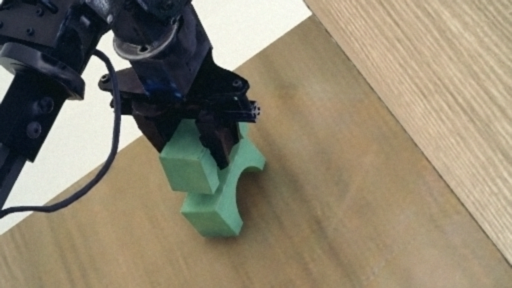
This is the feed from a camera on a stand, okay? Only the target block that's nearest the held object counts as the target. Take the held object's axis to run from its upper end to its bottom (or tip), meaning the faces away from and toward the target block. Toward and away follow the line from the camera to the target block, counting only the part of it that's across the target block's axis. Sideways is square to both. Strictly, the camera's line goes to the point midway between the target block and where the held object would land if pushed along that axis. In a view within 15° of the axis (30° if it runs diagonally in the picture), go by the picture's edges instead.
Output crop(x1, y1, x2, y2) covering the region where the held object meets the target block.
crop(170, 110, 320, 260)
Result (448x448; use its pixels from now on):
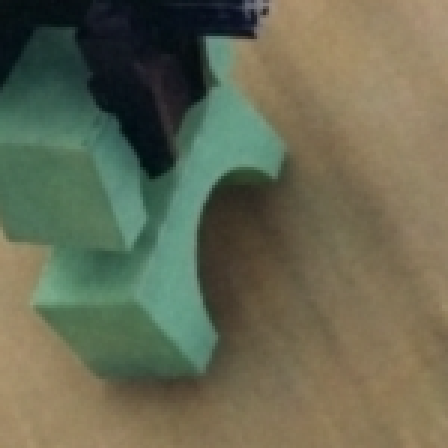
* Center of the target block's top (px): [124, 185]
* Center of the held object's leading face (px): [123, 149]
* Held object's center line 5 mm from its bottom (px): [116, 132]
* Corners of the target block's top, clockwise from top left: [114, 76], [221, 67], [134, 299], [24, 304]
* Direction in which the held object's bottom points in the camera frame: [0.27, 0.73, 0.63]
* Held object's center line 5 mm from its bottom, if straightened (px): [111, 135]
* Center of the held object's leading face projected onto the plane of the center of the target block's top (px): [142, 171]

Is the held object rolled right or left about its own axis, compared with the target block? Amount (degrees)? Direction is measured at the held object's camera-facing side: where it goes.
0°

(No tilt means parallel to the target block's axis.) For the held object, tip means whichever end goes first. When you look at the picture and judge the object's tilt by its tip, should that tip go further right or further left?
The tip should go further right.
